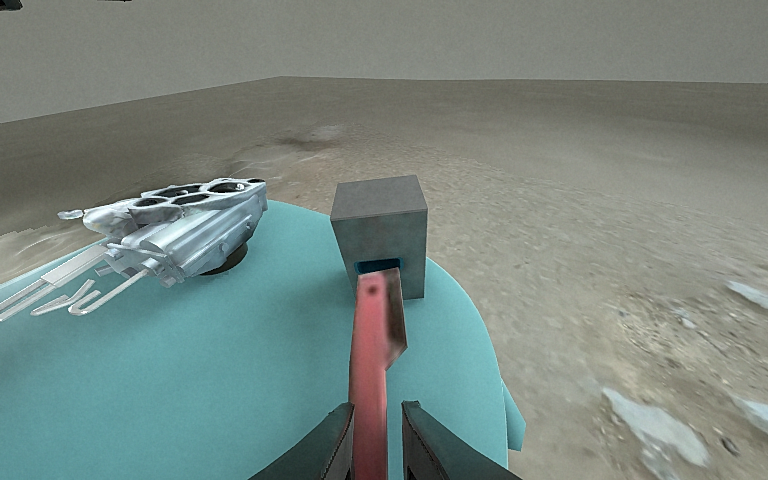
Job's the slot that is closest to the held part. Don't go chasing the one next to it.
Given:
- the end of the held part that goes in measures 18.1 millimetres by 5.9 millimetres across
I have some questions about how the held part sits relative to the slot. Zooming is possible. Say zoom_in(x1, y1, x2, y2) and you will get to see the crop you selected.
zoom_in(290, 230, 540, 480)
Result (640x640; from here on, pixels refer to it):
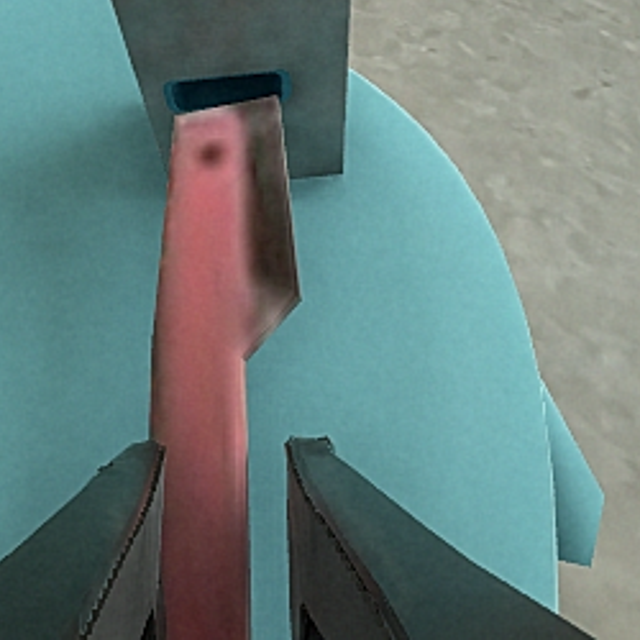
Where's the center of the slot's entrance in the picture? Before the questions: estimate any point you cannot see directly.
(227, 91)
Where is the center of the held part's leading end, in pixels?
(227, 108)
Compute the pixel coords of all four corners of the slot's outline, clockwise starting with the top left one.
(169, 83), (281, 71), (283, 99), (176, 110)
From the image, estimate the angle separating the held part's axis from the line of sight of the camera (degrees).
57°
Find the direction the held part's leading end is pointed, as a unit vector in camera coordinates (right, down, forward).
[-0.04, -0.75, 0.66]
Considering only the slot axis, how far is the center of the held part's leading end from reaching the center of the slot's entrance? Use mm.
5.3 mm
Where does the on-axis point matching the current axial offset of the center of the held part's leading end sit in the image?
(228, 115)
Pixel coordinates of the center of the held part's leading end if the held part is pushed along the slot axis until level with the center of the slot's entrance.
(226, 85)
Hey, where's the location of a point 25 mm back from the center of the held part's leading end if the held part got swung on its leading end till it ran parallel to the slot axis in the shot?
(233, 252)
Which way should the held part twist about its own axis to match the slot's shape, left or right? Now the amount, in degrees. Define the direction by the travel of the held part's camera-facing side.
Right, 6°
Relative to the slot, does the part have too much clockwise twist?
No.
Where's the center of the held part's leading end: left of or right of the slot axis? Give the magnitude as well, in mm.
Left, 0.2 mm
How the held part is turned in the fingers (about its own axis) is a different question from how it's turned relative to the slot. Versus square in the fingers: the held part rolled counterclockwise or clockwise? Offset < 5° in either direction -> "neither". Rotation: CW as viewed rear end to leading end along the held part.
Counterclockwise
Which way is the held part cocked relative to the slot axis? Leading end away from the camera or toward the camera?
Toward
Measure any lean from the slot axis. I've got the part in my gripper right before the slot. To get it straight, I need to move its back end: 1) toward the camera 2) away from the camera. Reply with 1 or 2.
1
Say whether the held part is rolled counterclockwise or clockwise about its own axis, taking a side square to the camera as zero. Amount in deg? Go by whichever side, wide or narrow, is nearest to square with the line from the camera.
Counterclockwise, 11°
